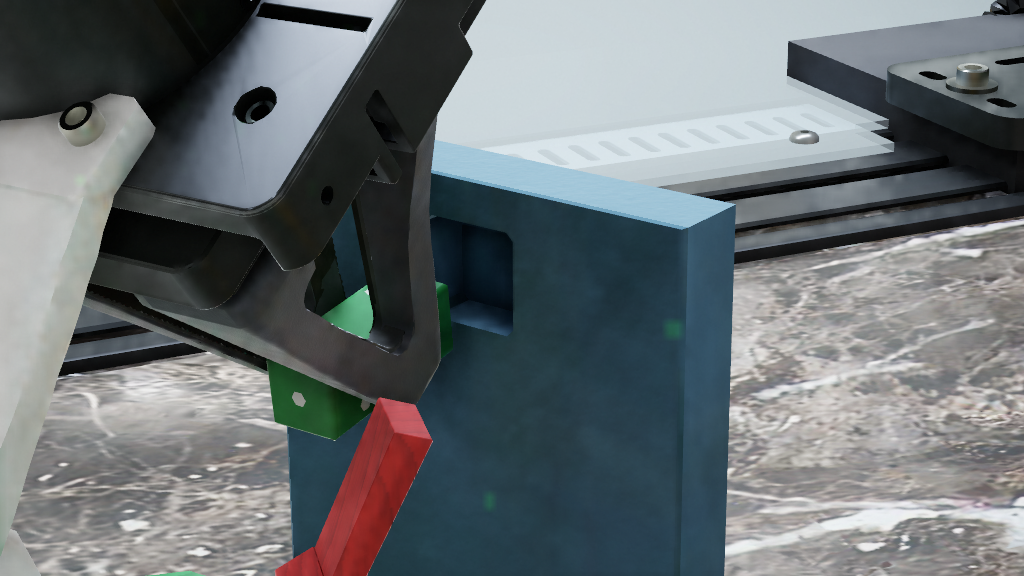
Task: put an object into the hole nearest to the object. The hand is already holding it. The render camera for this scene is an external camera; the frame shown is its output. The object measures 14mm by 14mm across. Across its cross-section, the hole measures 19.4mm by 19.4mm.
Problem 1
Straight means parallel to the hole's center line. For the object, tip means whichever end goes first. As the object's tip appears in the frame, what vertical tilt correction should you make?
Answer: Tip tilted down

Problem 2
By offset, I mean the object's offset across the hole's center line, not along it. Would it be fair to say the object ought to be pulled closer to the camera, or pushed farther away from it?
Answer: pulled

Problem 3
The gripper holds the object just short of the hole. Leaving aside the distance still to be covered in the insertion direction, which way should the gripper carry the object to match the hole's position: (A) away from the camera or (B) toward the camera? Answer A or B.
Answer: B

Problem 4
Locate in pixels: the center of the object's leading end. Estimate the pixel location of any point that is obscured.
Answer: (422, 308)

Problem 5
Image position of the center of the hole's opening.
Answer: (469, 275)

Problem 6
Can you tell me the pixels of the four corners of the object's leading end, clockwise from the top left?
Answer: (387, 266), (451, 282), (457, 351), (394, 334)

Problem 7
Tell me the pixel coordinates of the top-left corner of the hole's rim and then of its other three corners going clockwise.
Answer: (425, 213), (512, 234), (513, 338), (427, 314)

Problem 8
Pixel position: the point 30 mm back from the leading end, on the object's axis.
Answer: (320, 383)

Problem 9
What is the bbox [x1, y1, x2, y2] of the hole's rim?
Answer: [425, 213, 513, 338]

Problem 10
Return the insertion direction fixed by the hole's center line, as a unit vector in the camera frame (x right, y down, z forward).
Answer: [0.60, -0.28, 0.75]

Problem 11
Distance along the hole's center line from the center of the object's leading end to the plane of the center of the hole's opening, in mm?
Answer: 3 mm

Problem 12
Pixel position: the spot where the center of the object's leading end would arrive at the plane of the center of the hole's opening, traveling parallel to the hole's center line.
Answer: (431, 304)

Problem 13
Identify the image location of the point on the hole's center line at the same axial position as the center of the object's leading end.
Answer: (459, 279)

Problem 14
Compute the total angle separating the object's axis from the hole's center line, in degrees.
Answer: 8°
